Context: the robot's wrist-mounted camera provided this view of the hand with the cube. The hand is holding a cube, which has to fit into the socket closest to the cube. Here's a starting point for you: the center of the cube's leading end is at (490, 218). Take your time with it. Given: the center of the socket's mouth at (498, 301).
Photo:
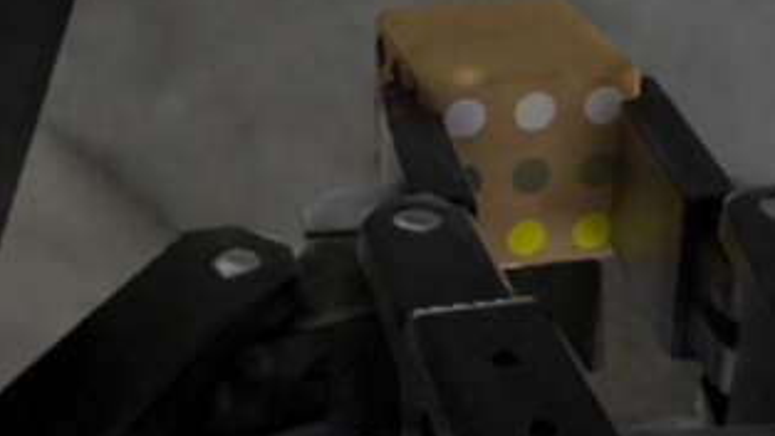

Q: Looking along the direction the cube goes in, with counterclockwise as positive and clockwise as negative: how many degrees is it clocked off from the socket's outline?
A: 22°
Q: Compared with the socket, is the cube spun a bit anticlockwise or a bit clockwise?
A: anticlockwise
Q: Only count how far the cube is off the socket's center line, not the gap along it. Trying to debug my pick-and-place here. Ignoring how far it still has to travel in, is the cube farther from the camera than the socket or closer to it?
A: Closer
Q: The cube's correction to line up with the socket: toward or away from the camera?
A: Away
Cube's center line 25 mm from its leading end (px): (498, 61)
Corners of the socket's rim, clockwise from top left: (408, 241), (601, 259), (605, 374), (382, 349)
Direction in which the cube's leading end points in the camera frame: [0.01, 0.92, 0.40]
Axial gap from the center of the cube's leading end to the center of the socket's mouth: 15.6 mm
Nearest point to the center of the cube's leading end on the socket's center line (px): (503, 211)
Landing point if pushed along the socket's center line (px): (485, 308)
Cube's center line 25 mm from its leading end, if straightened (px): (498, 59)
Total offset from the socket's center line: 2.9 mm
